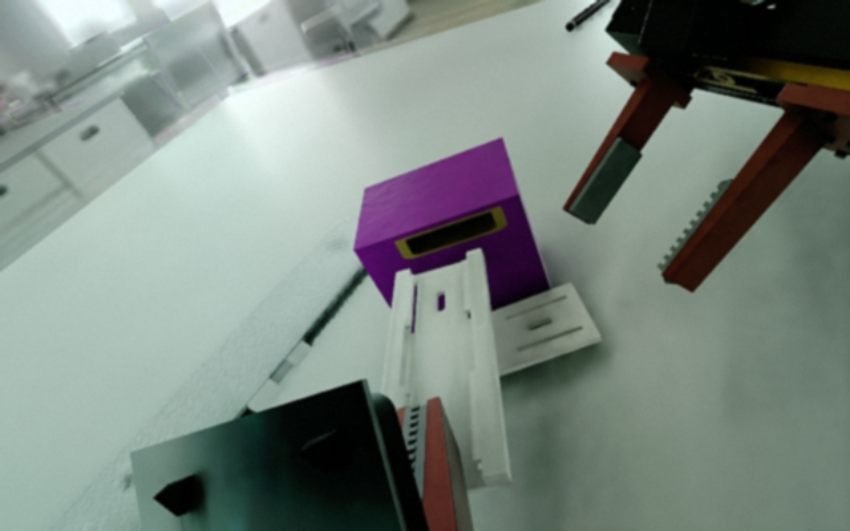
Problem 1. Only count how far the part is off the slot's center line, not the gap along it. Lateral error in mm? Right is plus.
-5.9 mm
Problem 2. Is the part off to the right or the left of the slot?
It's off to the left.
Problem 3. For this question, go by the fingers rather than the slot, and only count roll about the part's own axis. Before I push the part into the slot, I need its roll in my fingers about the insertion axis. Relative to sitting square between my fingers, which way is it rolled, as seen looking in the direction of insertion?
Counterclockwise
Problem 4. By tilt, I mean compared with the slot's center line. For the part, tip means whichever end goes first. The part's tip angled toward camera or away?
away
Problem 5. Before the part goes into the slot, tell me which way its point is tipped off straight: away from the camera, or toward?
Away
